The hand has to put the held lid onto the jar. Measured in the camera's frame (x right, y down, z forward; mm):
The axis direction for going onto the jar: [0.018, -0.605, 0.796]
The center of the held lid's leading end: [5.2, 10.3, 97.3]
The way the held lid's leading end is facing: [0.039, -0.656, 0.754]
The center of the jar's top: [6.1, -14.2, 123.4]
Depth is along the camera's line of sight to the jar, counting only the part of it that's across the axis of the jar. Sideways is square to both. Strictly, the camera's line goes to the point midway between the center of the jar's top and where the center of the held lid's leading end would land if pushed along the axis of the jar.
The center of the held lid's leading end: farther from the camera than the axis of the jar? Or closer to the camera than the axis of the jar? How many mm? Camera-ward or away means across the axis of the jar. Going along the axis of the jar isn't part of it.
Farther, 3.7 mm
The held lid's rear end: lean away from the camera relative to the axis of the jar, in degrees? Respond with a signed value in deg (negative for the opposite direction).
4
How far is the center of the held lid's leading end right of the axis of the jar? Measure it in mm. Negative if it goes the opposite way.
-0.5
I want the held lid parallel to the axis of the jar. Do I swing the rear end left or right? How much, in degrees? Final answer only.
Right, 1°
